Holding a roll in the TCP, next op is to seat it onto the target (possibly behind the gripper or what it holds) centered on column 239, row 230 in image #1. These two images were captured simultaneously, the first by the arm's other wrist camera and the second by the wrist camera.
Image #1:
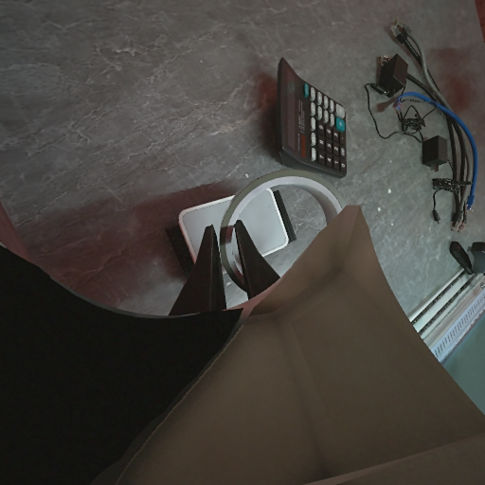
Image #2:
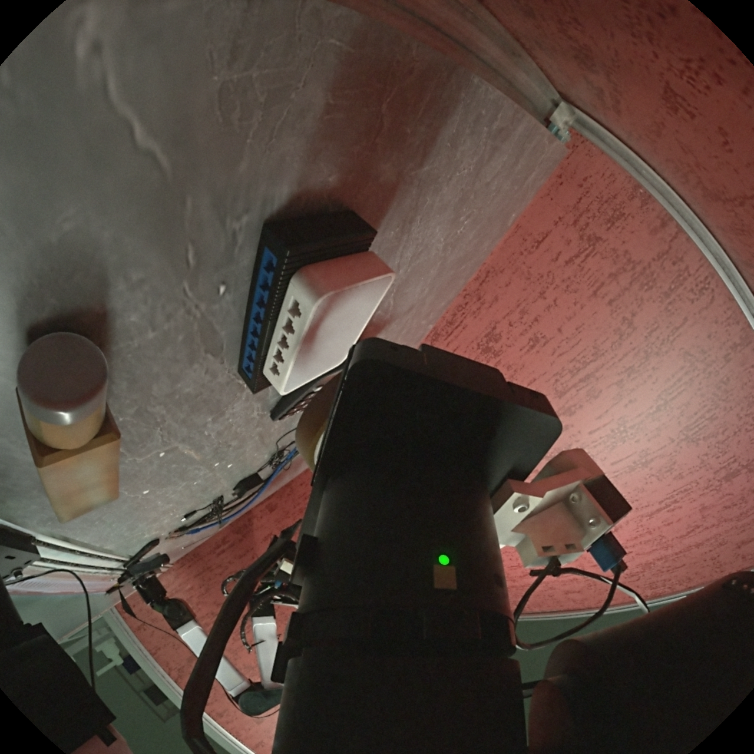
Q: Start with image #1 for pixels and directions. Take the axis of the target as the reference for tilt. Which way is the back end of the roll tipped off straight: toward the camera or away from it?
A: The back end is tipped toward the camera.
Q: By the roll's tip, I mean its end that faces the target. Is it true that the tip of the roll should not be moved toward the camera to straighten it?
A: No
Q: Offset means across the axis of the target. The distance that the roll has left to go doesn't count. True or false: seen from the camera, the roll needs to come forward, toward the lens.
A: True
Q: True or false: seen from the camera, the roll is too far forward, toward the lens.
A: False
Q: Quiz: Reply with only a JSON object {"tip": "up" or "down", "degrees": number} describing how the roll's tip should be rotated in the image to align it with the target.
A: {"tip": "down", "degrees": 15}
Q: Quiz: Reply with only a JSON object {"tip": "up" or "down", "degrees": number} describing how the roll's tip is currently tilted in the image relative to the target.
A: {"tip": "up", "degrees": 15}
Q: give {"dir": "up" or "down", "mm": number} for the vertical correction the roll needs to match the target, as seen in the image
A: {"dir": "up", "mm": 13}
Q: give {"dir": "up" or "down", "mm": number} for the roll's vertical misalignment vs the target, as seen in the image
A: {"dir": "down", "mm": 13}
